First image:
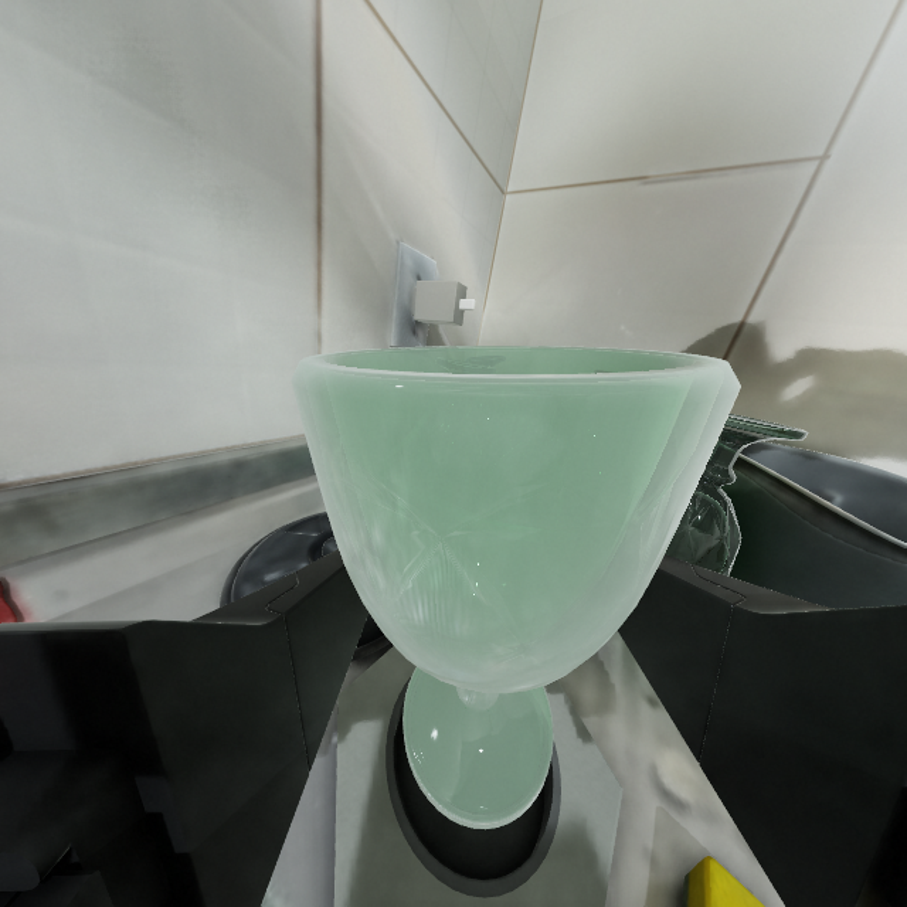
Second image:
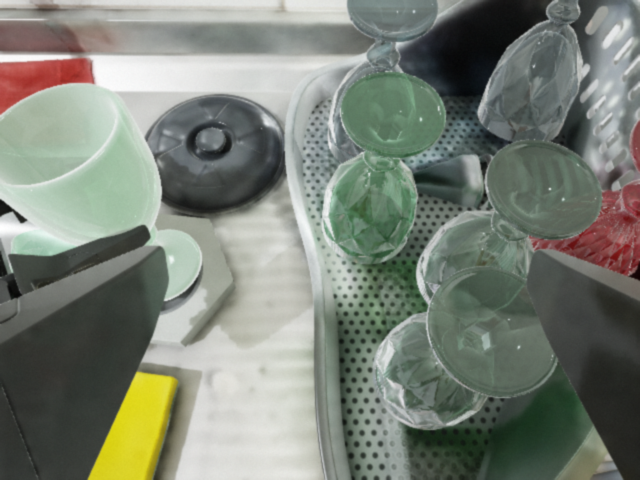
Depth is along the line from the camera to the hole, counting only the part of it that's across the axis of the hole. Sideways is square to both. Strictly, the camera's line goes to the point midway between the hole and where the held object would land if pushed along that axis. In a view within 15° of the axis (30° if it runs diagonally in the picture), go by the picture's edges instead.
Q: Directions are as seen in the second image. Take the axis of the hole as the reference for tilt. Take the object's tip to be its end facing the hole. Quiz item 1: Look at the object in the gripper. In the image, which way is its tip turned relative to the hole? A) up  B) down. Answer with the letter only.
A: B

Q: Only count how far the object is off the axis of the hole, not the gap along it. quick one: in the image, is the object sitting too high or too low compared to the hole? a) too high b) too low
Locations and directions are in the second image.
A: a

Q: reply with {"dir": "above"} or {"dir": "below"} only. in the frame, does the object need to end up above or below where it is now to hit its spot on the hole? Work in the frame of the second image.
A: {"dir": "below"}

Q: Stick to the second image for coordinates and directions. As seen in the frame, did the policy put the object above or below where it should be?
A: Above

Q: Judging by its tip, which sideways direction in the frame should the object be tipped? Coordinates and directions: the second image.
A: Left

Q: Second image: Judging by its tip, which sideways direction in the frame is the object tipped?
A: Right

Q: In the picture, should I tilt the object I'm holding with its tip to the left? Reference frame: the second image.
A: Yes

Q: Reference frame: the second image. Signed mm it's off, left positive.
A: -6.0 mm

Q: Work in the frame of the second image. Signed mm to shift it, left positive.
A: 6.0 mm
